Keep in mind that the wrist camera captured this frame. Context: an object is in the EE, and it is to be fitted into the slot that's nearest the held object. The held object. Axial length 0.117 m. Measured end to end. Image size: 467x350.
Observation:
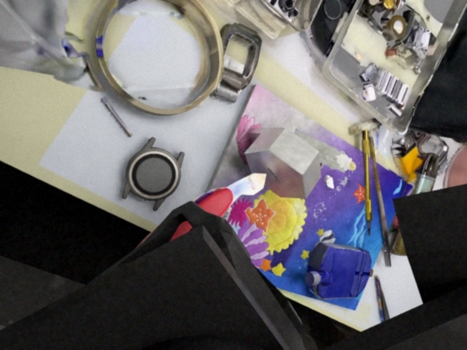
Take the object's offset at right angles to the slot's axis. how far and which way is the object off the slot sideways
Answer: 5.6 mm left
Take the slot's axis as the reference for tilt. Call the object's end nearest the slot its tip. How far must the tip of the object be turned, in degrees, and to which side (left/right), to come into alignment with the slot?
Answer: 13 degrees, left
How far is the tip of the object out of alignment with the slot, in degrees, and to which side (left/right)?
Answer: 13 degrees, right
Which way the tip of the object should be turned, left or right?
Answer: It should be turned to the left.
